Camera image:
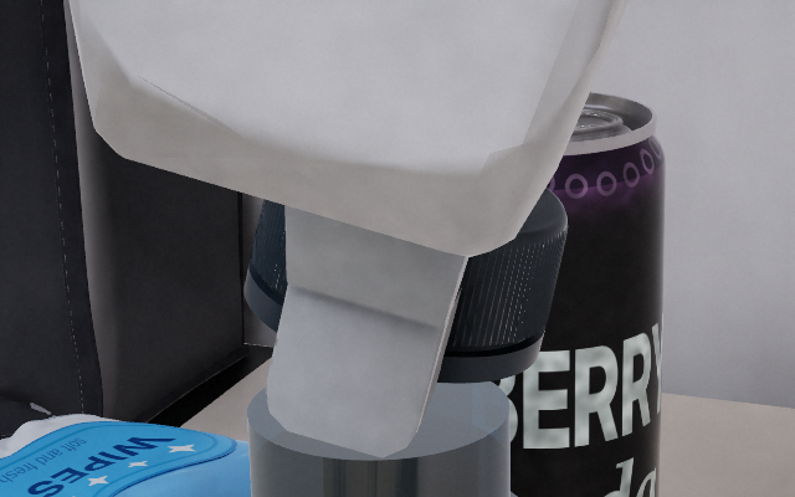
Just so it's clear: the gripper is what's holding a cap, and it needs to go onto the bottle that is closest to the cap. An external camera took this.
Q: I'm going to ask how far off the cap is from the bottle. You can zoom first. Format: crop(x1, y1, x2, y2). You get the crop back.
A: crop(130, 37, 590, 497)
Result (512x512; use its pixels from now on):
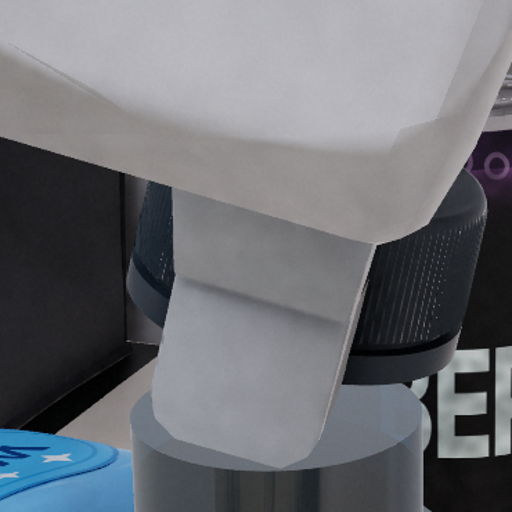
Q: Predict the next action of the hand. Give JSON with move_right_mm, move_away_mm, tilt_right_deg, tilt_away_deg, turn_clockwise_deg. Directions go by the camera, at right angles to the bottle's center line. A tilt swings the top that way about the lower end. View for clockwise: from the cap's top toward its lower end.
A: {"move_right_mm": -2.1, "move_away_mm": -13.0, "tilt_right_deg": -13, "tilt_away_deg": 3, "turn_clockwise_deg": 0}
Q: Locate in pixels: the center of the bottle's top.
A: x=276, y=411
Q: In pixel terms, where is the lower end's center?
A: x=292, y=310
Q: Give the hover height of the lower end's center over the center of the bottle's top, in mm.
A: 7
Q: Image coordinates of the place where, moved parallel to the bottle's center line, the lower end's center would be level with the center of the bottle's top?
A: x=293, y=368
